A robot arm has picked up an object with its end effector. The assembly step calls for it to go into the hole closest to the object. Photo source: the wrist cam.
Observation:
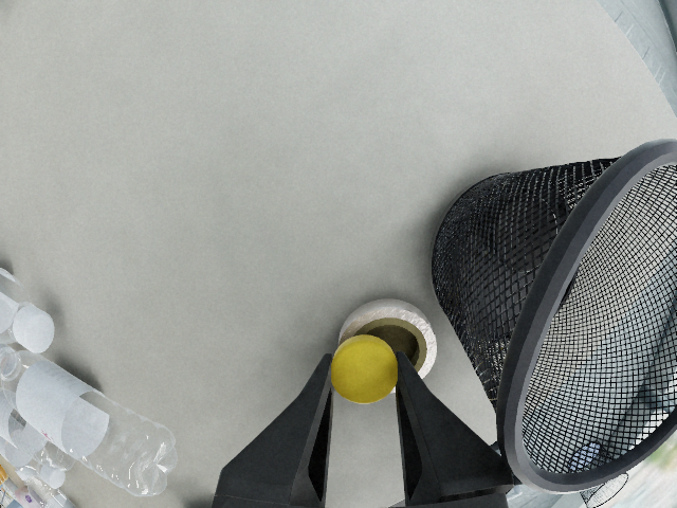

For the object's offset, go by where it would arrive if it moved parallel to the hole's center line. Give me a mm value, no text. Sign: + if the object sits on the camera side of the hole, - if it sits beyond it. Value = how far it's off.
-2
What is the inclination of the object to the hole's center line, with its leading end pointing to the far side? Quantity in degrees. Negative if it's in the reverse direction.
15
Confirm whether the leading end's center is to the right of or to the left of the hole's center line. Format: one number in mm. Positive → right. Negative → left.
-11
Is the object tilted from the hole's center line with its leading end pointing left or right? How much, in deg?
Left, 1°
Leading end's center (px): (364, 365)
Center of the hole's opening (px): (387, 353)
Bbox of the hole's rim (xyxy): [355, 325, 419, 380]
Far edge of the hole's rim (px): (388, 380)
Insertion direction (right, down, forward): [0.07, -0.20, 0.98]
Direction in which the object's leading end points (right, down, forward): [0.07, 0.06, 1.00]
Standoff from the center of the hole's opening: 6 mm
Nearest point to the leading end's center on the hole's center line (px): (388, 360)
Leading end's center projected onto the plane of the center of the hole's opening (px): (364, 358)
